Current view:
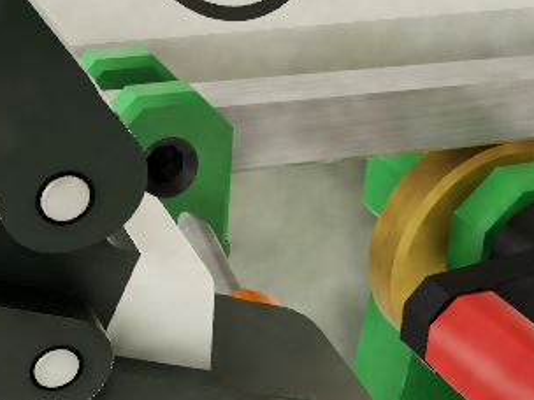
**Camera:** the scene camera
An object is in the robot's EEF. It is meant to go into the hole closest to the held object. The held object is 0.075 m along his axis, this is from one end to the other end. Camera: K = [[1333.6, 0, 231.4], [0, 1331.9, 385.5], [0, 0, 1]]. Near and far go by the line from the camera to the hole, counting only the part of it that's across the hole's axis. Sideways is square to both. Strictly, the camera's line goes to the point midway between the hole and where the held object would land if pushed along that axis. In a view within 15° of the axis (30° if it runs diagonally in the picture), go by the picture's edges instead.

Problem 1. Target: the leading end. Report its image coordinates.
[186, 219]
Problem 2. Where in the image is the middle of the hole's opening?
[168, 168]
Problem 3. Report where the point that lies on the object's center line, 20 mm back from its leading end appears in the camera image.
[217, 282]
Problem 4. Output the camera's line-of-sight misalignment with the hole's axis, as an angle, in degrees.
32°
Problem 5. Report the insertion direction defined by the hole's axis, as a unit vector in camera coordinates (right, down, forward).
[-0.41, -0.50, 0.76]
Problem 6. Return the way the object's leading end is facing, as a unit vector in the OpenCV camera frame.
[-0.26, -0.57, 0.78]
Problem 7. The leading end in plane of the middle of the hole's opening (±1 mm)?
No
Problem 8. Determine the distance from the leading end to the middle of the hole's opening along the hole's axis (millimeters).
5.6 mm
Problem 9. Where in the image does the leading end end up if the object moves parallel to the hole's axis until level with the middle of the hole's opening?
[173, 205]
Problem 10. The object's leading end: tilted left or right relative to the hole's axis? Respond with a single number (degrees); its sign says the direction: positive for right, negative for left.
+9
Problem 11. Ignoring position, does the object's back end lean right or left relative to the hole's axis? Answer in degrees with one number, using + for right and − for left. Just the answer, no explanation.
-9
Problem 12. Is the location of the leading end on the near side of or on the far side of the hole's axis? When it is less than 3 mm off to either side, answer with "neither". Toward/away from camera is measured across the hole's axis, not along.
Far side
